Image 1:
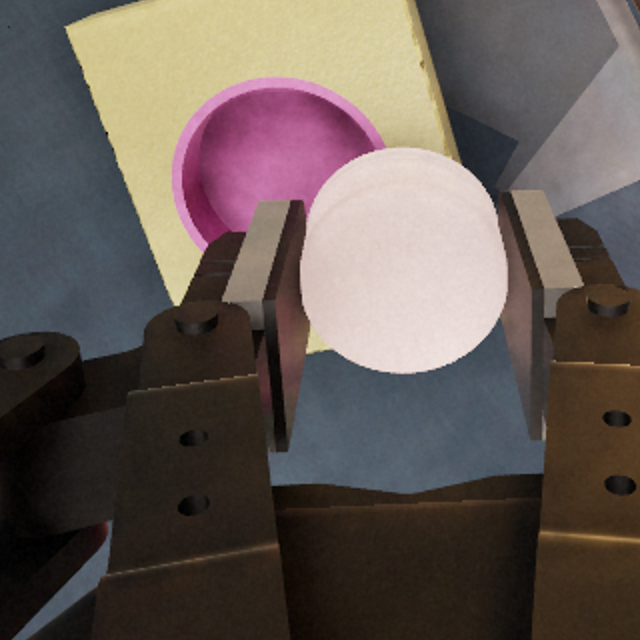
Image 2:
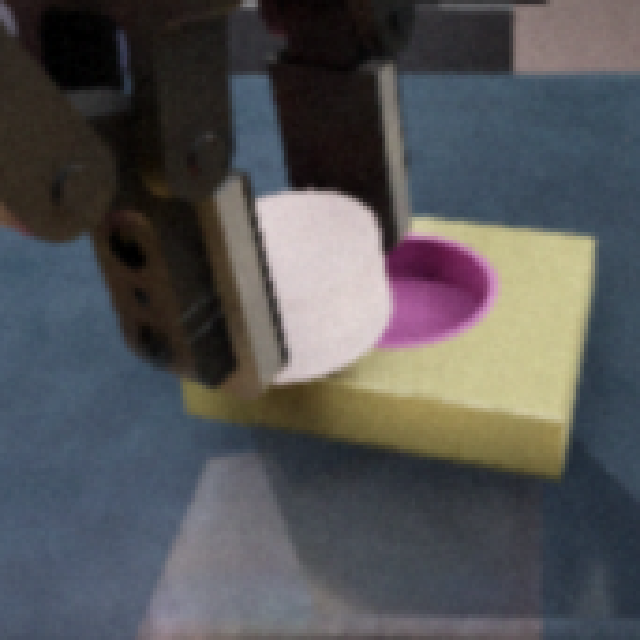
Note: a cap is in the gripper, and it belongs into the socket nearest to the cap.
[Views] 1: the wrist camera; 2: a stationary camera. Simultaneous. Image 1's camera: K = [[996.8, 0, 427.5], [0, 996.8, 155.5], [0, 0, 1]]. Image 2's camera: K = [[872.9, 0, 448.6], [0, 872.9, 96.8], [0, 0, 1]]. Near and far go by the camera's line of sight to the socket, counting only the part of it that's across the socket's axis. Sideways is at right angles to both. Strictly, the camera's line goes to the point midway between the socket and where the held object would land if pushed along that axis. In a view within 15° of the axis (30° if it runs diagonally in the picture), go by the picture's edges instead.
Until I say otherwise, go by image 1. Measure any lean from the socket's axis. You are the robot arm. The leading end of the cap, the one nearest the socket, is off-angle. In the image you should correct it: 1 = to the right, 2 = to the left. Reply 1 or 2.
1

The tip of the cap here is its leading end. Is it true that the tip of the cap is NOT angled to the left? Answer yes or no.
no

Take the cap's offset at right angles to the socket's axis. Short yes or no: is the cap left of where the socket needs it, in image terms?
No

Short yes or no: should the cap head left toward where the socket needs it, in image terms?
Yes

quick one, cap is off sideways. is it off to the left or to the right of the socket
to the right
